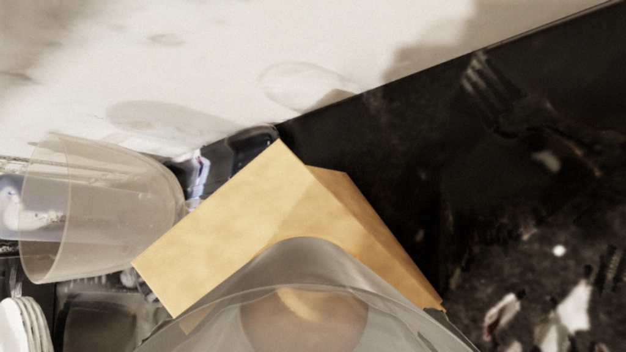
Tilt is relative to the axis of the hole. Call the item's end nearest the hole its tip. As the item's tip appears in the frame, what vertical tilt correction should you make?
Tip tilted down
